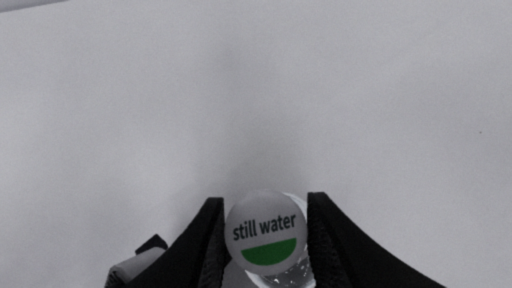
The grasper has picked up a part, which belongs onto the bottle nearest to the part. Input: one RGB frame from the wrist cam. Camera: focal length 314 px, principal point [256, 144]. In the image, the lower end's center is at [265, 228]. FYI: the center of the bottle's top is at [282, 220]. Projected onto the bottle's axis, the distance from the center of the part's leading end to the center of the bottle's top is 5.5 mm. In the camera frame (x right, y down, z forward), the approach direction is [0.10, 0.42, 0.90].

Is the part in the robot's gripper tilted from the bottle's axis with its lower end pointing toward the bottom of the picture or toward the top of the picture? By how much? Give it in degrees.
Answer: Up, 16°
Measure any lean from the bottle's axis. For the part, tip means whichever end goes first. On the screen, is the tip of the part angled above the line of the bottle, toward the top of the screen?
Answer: Yes
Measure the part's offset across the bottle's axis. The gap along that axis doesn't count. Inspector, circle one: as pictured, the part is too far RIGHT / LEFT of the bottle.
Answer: Left
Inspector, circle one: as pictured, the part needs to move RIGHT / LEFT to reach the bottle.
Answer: Right
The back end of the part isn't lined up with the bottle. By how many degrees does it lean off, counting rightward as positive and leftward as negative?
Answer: +5°
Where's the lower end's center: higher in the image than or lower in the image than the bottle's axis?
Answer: Lower
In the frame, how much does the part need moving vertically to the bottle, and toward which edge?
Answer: 4 mm, toward the top edge
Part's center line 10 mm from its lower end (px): [265, 231]
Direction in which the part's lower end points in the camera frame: [0.00, 0.16, 0.99]
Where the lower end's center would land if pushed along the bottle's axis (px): [266, 231]
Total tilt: 17°
